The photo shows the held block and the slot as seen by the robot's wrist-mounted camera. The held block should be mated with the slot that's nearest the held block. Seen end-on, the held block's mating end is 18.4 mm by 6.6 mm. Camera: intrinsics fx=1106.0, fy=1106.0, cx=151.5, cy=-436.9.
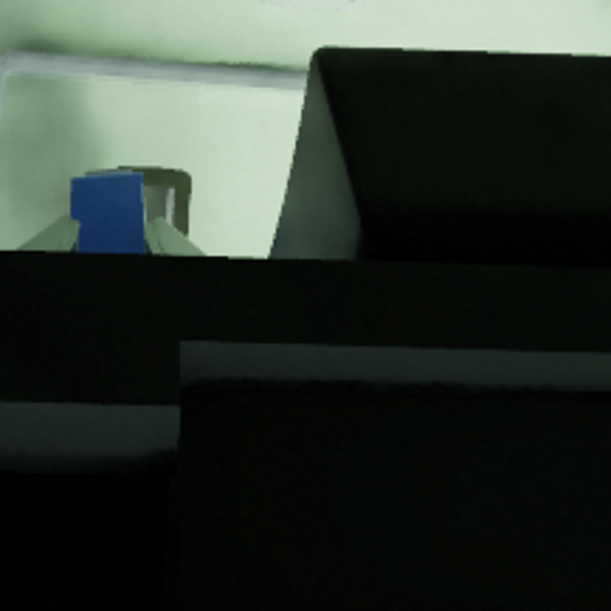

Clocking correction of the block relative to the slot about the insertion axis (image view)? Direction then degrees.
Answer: CW 9 deg
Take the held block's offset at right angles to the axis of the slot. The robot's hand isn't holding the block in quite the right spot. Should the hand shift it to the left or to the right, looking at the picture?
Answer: It should shift it to the right.
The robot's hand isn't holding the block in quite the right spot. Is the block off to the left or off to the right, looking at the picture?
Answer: It's off to the left.
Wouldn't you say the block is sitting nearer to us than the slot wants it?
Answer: Yes
